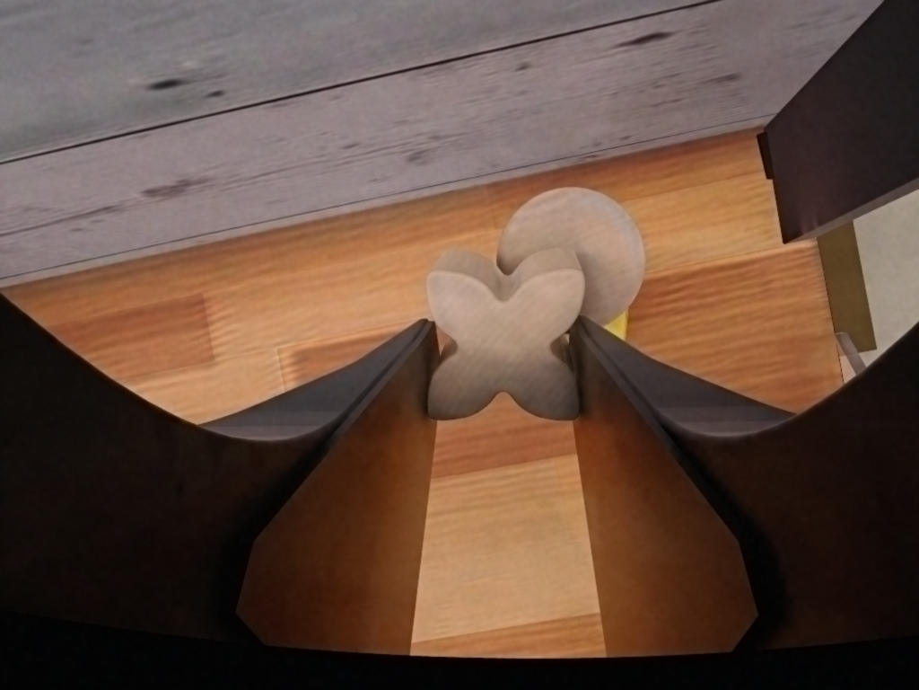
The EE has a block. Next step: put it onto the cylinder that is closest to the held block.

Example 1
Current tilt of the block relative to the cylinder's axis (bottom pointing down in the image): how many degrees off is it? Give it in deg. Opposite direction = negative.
-16
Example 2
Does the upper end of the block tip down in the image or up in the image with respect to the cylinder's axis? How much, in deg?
16° down
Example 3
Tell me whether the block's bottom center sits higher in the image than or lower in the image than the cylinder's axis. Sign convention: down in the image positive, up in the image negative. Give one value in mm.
+10.4
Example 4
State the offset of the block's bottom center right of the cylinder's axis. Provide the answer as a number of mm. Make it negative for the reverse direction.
-11.7
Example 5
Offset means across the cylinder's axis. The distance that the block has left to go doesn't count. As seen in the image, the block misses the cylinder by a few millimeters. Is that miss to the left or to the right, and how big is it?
To the left, 11.7 mm
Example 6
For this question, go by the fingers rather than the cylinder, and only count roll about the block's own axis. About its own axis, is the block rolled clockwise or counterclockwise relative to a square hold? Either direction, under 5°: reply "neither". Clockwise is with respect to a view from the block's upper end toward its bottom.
neither
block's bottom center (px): (507, 313)
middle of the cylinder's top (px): (570, 260)
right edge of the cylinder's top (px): (646, 259)
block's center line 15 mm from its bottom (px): (504, 333)
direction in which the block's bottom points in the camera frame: [0.09, -0.25, 0.96]
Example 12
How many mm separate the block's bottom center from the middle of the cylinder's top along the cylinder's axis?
Unclear when looking along the axis: probably 0 to 14 mm. A side view would settle it.
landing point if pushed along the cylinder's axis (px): (508, 315)
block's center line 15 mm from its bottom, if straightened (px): (503, 307)
